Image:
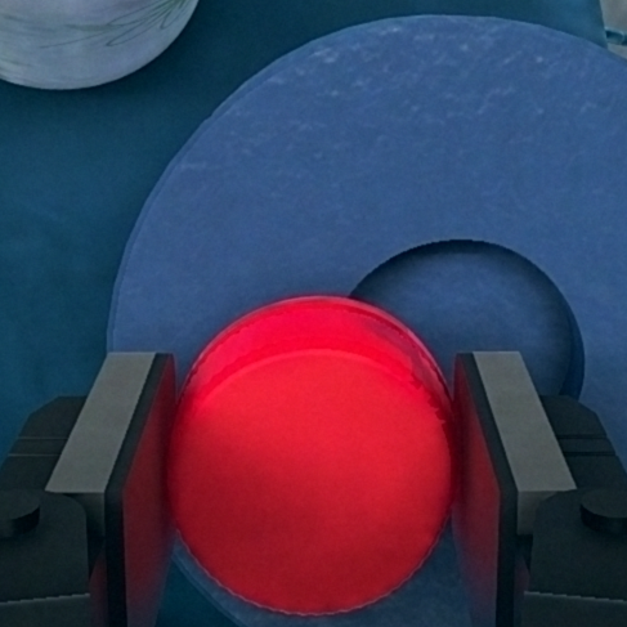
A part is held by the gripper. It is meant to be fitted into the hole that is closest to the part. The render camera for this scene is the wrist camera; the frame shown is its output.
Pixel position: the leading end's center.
(315, 429)
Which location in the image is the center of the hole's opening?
(455, 365)
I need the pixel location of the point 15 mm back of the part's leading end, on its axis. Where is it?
(314, 480)
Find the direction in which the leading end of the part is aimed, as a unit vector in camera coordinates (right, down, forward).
[-0.01, -0.16, 0.99]
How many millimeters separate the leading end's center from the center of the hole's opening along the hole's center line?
18 mm
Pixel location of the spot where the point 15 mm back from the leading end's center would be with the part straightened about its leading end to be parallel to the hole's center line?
(316, 472)
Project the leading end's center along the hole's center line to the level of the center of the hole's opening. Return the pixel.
(315, 387)
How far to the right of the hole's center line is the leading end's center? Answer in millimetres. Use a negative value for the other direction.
-18
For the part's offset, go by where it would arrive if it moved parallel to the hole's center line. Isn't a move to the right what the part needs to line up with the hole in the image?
Yes
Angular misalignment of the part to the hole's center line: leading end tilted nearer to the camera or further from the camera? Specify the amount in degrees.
Nearer, 3 deg
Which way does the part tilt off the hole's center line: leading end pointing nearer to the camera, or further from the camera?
Nearer
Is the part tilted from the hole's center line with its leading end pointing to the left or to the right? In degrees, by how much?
Right, 2 deg
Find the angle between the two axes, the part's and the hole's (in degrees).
3 deg
